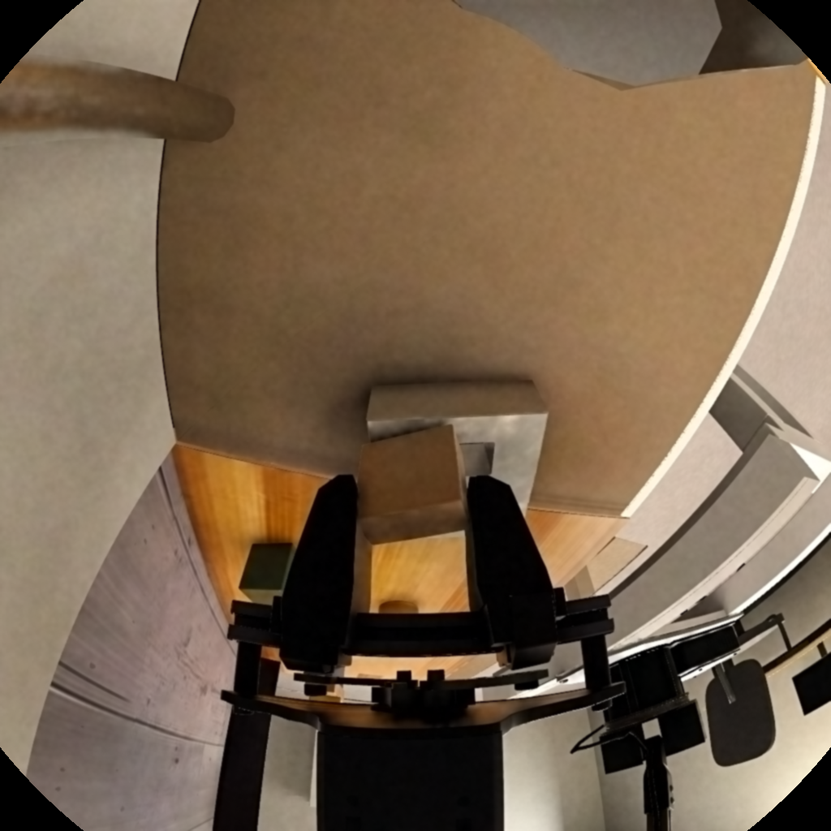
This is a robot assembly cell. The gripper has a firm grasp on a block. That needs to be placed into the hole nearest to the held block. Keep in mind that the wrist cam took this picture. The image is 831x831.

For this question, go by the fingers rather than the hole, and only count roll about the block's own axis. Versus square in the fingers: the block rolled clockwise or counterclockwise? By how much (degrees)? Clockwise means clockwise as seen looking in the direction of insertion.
15 deg counterclockwise

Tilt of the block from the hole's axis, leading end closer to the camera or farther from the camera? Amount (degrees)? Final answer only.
4 deg closer

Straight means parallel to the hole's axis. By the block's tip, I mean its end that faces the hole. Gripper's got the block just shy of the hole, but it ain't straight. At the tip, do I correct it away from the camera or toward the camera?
Away

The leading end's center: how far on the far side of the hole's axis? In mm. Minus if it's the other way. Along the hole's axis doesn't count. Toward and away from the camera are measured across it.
-8

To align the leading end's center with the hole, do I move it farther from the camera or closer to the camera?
farther

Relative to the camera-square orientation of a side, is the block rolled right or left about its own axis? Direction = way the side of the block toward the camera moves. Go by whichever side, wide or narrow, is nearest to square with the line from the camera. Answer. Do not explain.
left

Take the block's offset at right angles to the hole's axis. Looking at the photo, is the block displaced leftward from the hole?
Yes

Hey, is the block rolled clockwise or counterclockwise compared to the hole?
counterclockwise

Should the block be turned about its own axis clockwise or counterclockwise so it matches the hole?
clockwise
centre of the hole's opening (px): (448, 461)
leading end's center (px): (412, 449)
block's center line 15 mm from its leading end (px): (412, 485)
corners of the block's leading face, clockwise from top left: (361, 443), (452, 422), (462, 453), (378, 472)
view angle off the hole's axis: 43 deg
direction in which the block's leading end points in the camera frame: [0.00, -0.64, 0.77]
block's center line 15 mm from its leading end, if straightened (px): (412, 482)
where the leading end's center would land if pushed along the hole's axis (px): (412, 445)
